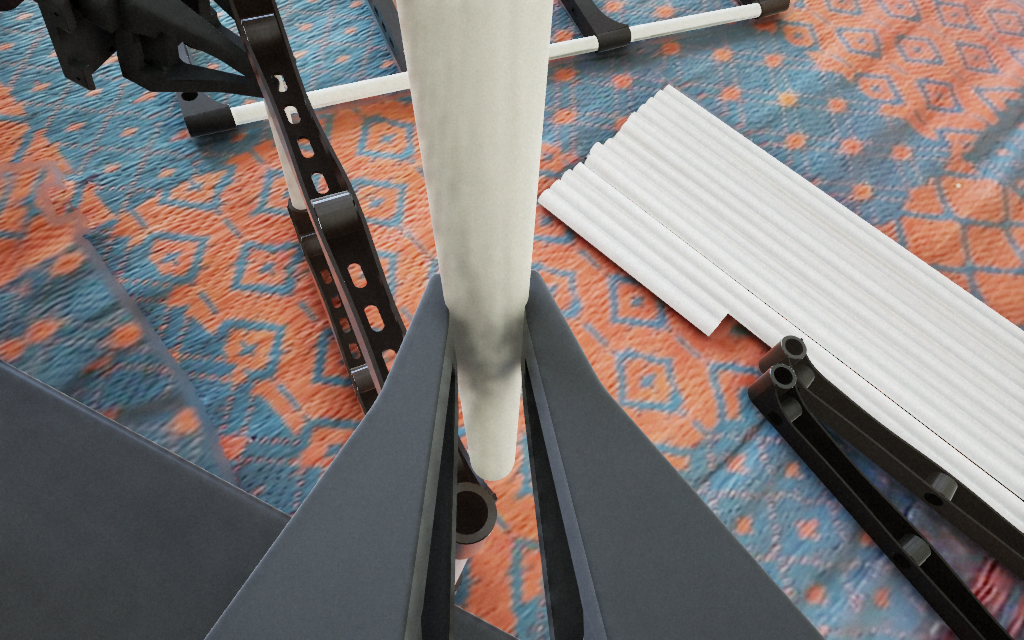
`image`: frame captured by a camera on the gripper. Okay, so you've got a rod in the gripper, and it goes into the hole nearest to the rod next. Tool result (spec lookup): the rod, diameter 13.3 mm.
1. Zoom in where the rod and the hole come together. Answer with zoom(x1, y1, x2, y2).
zoom(380, 420, 560, 600)
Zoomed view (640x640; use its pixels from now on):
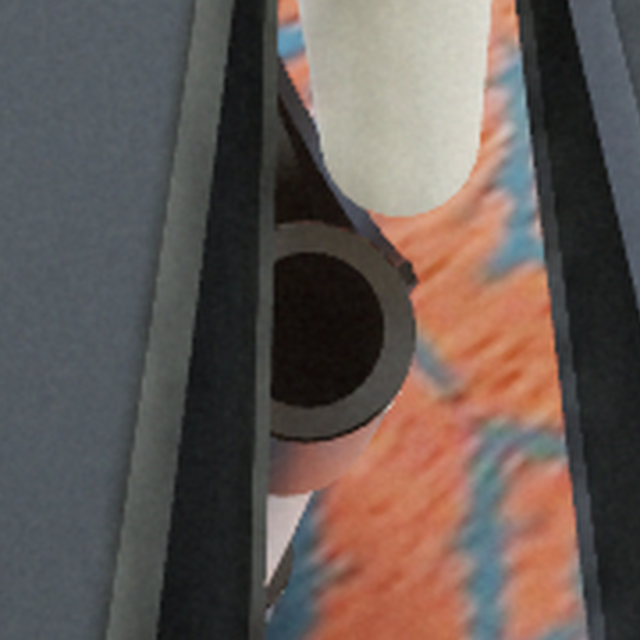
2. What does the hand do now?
Tilt the rod's top 6 degrees to the right, pivoting on its bottom. Move the rod 6.1 mm to the left and 11.9 mm toward the bottom of the picture. Then guide it straight in.
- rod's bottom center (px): (400, 137)
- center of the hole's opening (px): (308, 329)
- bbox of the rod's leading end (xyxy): [321, 60, 479, 216]
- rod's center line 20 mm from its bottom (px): (397, 70)
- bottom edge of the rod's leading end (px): (399, 216)
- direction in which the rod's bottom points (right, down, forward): [-0.02, 0.45, 0.89]
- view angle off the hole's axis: 12 degrees
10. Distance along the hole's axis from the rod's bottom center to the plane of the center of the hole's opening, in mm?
Hard to tell when looking along the axis: probably 4 to 27 mm. A look from the side would settle it.
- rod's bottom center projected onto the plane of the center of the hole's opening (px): (379, 198)
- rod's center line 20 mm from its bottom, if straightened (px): (425, 63)
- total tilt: 6 degrees
